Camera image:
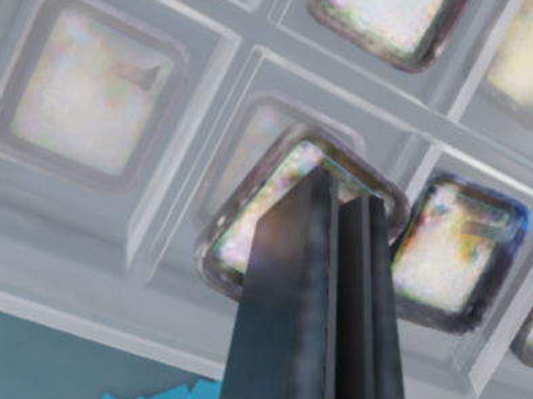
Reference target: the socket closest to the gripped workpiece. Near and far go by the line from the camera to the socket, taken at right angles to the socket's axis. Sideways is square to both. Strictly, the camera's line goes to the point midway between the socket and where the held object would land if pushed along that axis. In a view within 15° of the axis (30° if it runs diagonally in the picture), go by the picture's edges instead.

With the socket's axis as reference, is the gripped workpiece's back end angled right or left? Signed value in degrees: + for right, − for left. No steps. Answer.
0

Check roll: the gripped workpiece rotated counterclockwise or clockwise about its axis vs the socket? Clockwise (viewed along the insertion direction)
Clockwise

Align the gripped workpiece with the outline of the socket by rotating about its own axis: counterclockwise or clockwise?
Counterclockwise

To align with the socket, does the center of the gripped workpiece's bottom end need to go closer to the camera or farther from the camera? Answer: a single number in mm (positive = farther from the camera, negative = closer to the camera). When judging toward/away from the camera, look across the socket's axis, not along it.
-3

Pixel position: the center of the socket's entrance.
(293,208)

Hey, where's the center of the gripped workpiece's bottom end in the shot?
(299,222)

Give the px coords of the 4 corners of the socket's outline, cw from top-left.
(266,45), (432,136), (316,346), (144,285)

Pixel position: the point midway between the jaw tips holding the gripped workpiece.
(318,212)

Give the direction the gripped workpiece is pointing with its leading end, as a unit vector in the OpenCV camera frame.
[-0.30, -0.33, 0.90]

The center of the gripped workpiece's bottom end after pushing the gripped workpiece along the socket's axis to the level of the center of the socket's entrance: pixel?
(297,218)
